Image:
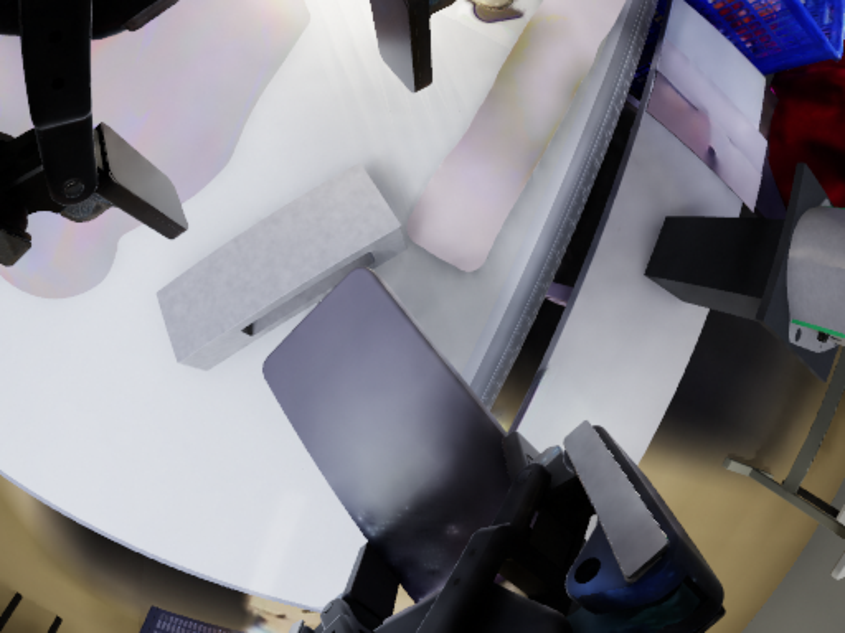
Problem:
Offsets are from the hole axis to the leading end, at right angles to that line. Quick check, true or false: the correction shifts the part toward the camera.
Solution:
False
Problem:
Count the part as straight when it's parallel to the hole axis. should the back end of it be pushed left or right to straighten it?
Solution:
left
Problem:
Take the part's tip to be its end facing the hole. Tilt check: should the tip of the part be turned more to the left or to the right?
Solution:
right
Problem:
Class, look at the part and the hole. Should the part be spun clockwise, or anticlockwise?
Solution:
clockwise
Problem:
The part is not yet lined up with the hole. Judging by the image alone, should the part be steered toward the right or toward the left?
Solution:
Toward the right
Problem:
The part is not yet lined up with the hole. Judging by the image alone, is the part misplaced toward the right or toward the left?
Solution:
Toward the left
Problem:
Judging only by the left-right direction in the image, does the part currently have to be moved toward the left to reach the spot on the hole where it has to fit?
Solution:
No
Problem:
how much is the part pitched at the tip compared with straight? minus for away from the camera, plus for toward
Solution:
-7°
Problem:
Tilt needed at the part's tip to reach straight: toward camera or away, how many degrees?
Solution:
Toward, 7°
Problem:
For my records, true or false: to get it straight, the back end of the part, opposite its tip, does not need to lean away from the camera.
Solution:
False
